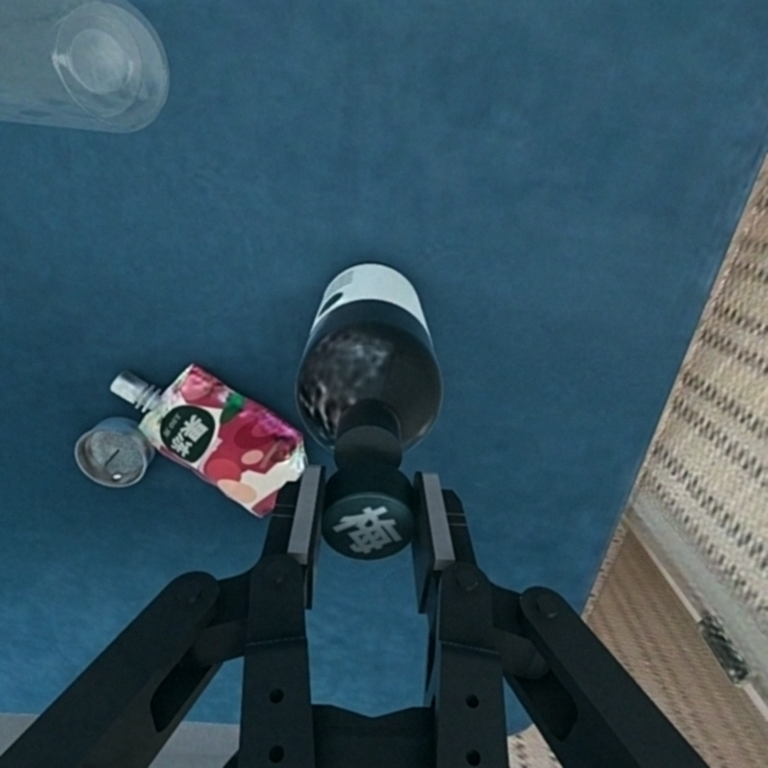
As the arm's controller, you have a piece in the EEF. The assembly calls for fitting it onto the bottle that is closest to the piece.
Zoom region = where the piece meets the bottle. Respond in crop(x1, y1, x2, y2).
crop(250, 370, 430, 550)
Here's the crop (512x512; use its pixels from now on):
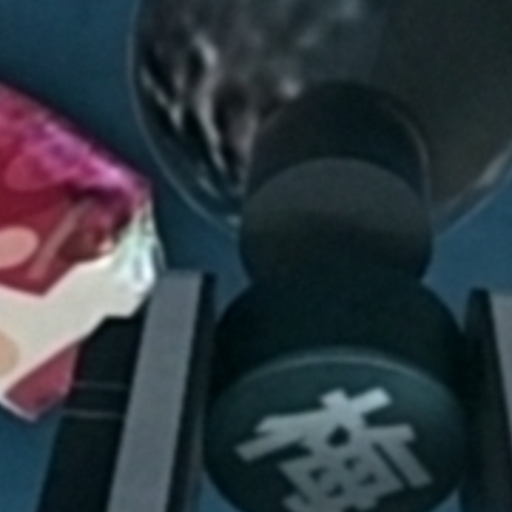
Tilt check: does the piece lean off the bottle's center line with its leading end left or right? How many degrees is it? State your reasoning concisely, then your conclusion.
Leading end at [337, 356]
10 mm back along its center line: [337, 421]
If it were straight, that would be at [336, 413]
The difference has a component of 1.0 px right
At about 9.07 px/mm, that's 1.0 / 9.07 = 0.1 mm
Its rear end leans asin(0.1 / 10) = 1° that way, so its leading end points left
Answer: 1 degree left
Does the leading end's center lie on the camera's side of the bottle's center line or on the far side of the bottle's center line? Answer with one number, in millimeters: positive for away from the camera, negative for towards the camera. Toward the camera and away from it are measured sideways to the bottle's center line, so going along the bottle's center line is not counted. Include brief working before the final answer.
Leading end at [337, 356], bottle at [336, 243]
Gap along the axis ≈ 12.4 mm
Pushed straight on, it lands at [338, 294]
Its miss has a component of 50.7 px away from the camera
Scale that way ≈ 6.76 px/mm
Offset = 50.7 / 6.76 = 7.5 mm
Answer: 7.5
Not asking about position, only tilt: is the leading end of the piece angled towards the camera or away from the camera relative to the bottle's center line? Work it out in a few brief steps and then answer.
If it were straight, the piece would be seen about 38° from end-on
It's seen about 44° from end-on
Its rear end leans 44 - 38 = 6° away from the camera, so its leading end points towards the camera
Answer: towards
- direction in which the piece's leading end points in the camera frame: [-0.03, -0.52, 0.86]
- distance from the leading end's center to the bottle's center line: 7.5 mm
